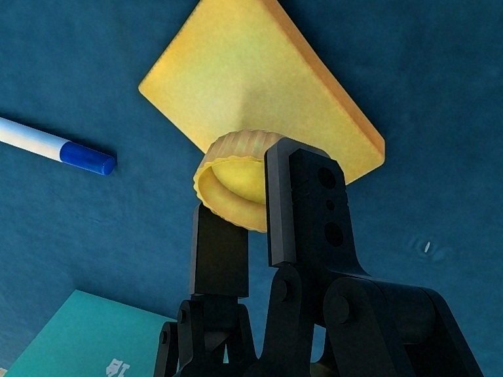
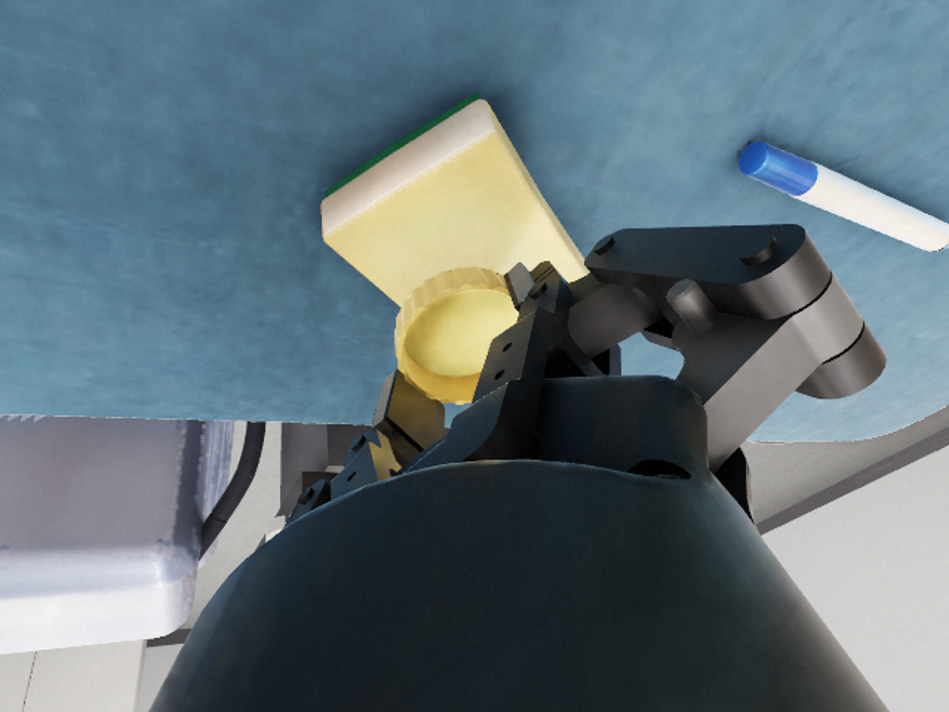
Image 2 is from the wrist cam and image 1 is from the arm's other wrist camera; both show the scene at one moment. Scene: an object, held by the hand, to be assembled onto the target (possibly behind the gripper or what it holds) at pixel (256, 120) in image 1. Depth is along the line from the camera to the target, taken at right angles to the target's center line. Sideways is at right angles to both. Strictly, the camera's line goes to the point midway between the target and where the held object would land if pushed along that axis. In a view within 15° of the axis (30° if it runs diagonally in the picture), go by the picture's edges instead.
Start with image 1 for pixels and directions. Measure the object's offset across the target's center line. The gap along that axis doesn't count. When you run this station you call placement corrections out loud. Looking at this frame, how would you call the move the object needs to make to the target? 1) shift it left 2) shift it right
1
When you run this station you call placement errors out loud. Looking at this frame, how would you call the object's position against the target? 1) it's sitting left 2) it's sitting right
2
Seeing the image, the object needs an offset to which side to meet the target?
The left
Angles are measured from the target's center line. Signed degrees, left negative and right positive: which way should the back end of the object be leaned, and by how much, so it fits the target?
-10°
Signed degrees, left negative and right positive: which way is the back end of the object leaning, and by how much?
+10°
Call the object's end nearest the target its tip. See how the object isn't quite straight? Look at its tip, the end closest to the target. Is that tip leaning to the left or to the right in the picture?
Left
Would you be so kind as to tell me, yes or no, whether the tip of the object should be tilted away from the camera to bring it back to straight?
Yes
